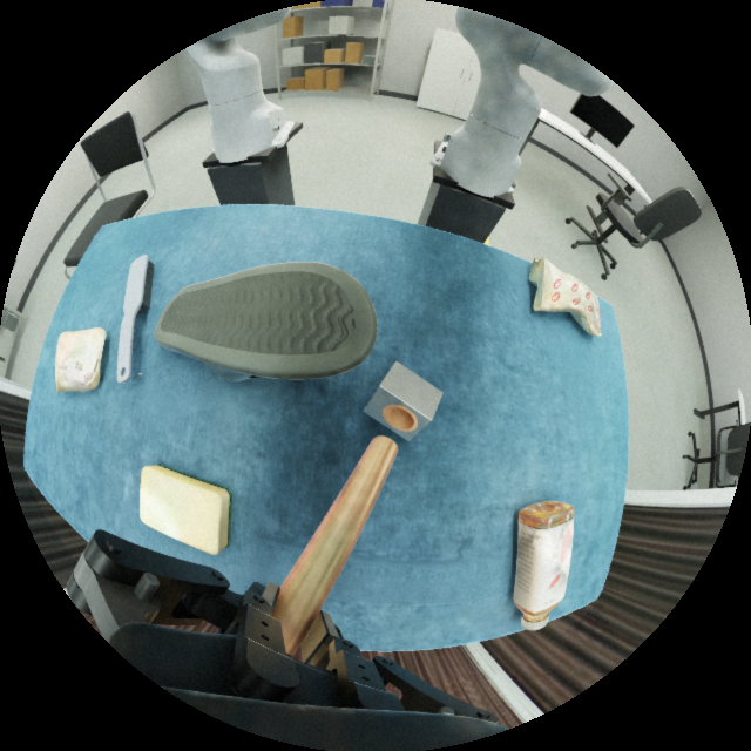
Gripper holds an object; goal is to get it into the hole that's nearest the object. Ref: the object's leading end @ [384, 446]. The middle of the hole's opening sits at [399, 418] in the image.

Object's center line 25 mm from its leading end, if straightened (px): [371, 470]
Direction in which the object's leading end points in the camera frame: [0.36, -0.46, 0.81]
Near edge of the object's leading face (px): [389, 437]
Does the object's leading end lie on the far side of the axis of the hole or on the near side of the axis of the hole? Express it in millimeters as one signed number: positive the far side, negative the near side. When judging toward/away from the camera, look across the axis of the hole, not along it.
5
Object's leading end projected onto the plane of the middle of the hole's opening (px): [398, 421]
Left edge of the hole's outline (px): [386, 411]
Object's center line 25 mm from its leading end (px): [373, 467]
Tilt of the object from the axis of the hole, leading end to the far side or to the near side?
Far side
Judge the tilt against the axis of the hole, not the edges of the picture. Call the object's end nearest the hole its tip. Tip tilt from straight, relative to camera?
12° away from the camera.
